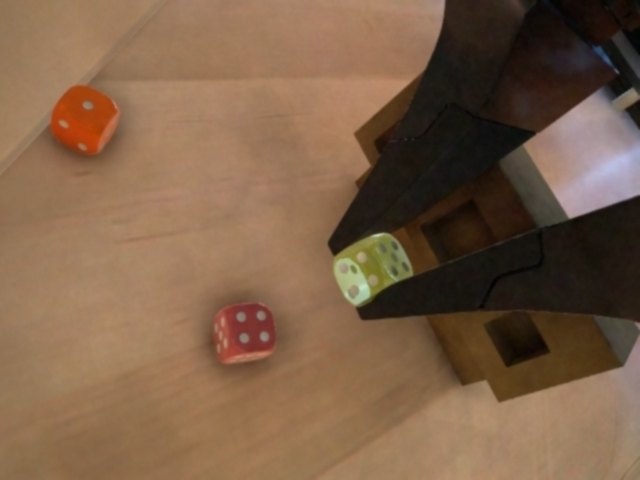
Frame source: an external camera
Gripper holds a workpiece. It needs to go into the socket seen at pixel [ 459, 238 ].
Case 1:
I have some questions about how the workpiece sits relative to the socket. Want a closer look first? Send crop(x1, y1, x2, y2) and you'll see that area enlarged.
crop(320, 140, 560, 380)
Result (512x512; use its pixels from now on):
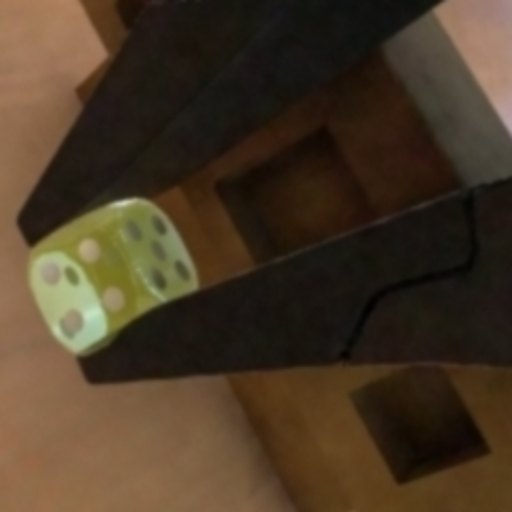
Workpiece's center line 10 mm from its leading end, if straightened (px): x=94, y=283
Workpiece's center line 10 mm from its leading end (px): x=99, y=281
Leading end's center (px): x=141, y=268
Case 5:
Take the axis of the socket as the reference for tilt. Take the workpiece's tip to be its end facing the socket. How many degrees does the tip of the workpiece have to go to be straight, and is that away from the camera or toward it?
5°, toward the camera
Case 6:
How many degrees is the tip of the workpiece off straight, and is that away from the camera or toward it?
5°, away from the camera
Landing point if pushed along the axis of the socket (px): x=217, y=244
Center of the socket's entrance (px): x=297, y=210
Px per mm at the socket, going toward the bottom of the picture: 7.8
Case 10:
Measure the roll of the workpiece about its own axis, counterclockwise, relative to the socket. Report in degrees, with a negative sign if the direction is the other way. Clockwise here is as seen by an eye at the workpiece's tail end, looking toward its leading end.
-1
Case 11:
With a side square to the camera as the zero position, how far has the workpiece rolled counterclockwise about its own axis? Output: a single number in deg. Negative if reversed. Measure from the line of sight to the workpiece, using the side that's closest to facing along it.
11
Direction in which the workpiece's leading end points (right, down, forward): [0.59, -0.10, 0.80]
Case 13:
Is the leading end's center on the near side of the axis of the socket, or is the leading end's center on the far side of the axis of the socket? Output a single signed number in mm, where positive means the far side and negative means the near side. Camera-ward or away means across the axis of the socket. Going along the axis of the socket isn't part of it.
12.6
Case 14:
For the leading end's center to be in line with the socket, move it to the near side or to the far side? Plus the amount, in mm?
Near side, 12.6 mm
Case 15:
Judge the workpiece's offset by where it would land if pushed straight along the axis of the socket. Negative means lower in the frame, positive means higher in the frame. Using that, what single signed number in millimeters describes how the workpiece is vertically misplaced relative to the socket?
-1.2 mm
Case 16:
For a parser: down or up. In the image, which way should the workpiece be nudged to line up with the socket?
up
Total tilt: 5°
